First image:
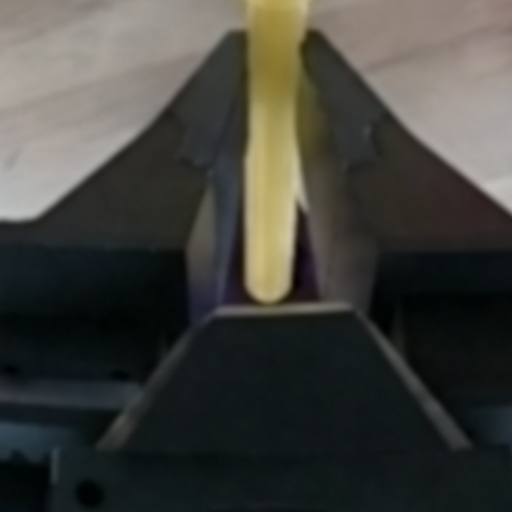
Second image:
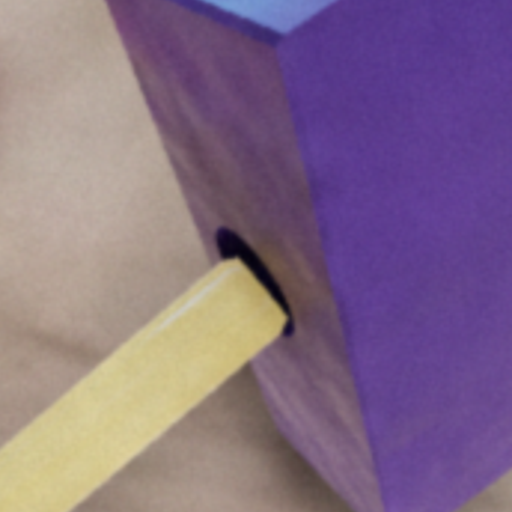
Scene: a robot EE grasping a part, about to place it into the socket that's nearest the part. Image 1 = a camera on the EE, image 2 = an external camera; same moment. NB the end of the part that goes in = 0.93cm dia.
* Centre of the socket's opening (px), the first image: [280, 265]
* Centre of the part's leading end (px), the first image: [268, 287]
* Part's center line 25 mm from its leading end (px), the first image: [270, 213]
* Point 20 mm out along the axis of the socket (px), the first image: [285, 228]
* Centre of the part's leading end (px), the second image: [262, 287]
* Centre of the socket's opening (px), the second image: [254, 282]
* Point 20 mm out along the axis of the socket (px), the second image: [99, 390]
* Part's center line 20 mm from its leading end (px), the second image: [110, 416]
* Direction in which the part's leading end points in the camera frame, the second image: [0.76, -0.63, -0.17]
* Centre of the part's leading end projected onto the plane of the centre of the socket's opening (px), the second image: [273, 280]
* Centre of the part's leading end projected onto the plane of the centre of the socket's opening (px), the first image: [267, 289]
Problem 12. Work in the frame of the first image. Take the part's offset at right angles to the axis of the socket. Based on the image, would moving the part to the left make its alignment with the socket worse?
Yes
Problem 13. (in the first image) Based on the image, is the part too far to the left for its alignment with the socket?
Yes
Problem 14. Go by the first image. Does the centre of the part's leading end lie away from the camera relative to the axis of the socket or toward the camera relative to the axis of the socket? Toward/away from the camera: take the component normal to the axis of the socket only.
Toward
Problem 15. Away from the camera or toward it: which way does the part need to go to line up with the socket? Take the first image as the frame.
away
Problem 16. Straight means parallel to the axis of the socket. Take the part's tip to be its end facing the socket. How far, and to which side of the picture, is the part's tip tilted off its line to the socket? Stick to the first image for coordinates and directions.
3° to the right
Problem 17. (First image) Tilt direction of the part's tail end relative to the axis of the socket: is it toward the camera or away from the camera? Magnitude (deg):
Away, 15 degrees
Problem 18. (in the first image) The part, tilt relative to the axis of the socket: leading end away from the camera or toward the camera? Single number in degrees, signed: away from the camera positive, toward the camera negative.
-15
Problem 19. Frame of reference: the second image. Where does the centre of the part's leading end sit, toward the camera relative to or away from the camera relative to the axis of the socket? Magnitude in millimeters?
Toward, 6.5 mm
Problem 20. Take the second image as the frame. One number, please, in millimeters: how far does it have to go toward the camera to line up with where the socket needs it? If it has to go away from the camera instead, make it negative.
-6.5 mm
